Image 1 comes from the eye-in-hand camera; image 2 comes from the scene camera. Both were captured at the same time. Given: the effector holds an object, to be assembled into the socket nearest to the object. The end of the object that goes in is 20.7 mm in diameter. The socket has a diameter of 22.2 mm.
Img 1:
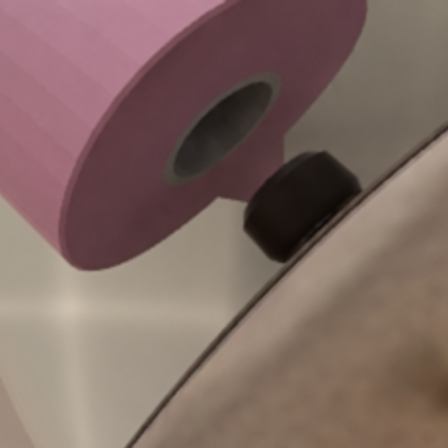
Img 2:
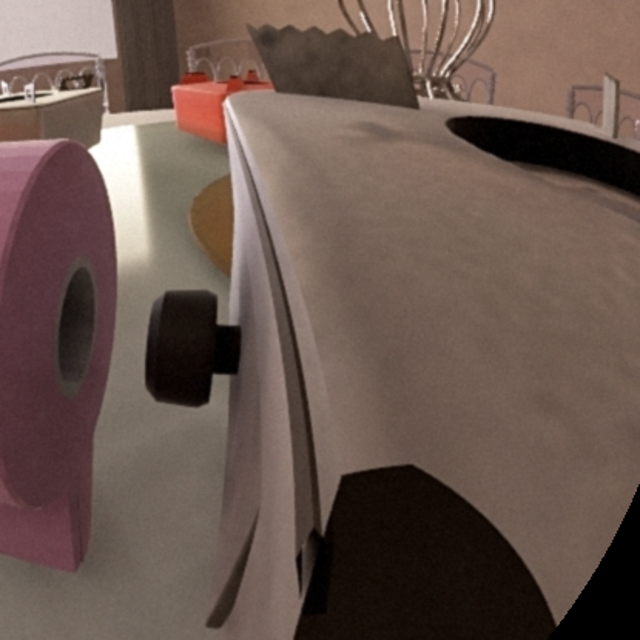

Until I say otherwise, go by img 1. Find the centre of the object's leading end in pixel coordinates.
(277, 183)

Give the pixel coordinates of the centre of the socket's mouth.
(223, 130)

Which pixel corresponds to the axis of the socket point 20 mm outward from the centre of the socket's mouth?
(304, 205)

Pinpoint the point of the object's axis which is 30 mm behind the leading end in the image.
(397, 304)

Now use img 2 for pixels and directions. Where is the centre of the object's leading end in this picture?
(151, 345)

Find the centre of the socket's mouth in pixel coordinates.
(78, 327)

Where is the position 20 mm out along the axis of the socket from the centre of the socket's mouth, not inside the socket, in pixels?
(189, 336)

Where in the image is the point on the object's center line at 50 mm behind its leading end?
(417, 351)

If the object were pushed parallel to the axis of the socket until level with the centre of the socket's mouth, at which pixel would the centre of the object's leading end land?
(78, 338)

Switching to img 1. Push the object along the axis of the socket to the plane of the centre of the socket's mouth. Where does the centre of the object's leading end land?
(224, 134)

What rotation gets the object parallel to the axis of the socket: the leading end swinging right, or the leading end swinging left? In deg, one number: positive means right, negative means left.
0

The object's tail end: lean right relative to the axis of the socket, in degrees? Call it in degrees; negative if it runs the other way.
0

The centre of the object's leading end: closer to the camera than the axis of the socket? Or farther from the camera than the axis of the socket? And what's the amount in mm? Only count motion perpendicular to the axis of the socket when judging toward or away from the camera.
farther, 2.0 mm
